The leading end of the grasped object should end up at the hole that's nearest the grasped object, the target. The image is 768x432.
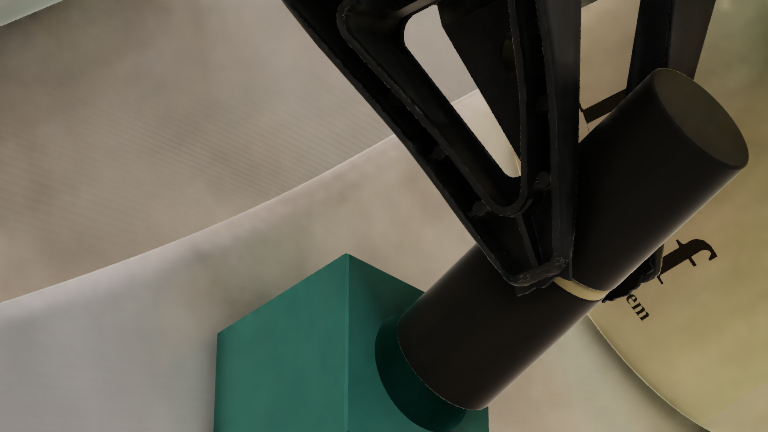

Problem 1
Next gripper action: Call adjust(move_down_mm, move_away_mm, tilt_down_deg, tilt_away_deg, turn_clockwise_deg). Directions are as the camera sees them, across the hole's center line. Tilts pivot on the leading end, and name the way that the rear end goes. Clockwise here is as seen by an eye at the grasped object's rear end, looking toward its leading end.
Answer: adjust(-0.2, -1.7, 12, -9, 0)

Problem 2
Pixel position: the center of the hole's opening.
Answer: (422, 372)

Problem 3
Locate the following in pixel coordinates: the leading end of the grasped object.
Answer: (443, 361)

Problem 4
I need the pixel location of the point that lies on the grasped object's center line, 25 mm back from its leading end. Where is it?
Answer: (526, 282)

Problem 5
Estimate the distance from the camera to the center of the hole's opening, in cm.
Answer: 55.0 cm

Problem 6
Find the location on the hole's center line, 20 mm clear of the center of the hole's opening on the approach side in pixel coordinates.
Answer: (493, 332)

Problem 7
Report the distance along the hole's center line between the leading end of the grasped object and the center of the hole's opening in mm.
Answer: 5 mm

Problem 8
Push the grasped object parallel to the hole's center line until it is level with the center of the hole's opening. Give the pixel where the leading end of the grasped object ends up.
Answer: (427, 370)

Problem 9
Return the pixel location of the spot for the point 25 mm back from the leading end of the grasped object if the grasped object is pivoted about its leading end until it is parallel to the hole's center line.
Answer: (533, 310)
